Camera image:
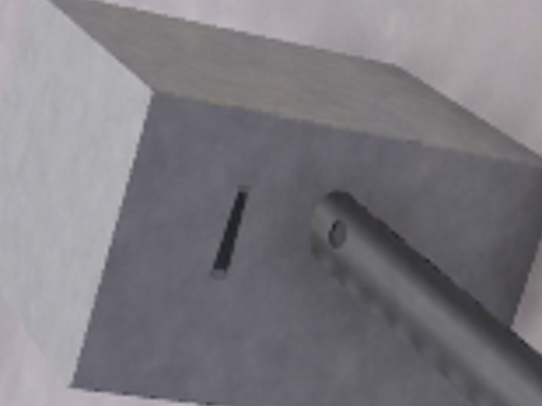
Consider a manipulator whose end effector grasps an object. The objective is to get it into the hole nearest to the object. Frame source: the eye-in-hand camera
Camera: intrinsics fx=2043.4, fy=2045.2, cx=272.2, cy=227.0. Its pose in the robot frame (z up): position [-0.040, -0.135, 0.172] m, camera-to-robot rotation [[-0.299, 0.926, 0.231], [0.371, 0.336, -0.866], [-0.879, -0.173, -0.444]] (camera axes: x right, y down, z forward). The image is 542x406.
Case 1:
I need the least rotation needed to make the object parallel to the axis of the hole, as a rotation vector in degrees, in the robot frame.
[7, 0, 4]

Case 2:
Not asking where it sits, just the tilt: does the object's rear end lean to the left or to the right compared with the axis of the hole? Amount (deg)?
5 degrees right

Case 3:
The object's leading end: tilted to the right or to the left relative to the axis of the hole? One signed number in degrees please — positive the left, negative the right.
5

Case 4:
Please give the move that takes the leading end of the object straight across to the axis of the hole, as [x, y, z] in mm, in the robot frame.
[8.6, 0.0, 4.2]

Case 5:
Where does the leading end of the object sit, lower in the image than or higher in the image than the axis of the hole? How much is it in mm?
6.8 mm higher

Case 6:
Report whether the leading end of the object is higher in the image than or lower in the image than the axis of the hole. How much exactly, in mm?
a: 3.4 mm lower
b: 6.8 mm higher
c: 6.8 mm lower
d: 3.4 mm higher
b

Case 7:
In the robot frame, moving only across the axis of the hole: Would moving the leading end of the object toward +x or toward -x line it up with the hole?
+x

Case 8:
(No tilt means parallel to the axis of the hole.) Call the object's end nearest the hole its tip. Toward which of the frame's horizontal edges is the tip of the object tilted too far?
Toward the top edge

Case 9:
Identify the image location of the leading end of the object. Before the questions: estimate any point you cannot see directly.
(316, 213)

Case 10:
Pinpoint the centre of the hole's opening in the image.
(232, 232)

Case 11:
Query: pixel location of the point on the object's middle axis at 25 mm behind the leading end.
(410, 296)

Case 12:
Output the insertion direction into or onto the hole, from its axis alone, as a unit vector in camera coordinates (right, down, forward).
[-0.37, -0.34, 0.87]

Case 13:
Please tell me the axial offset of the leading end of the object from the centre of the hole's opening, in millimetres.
13.8

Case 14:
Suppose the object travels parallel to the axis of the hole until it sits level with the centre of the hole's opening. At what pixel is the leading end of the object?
(277, 180)

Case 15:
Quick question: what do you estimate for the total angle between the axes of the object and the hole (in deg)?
8
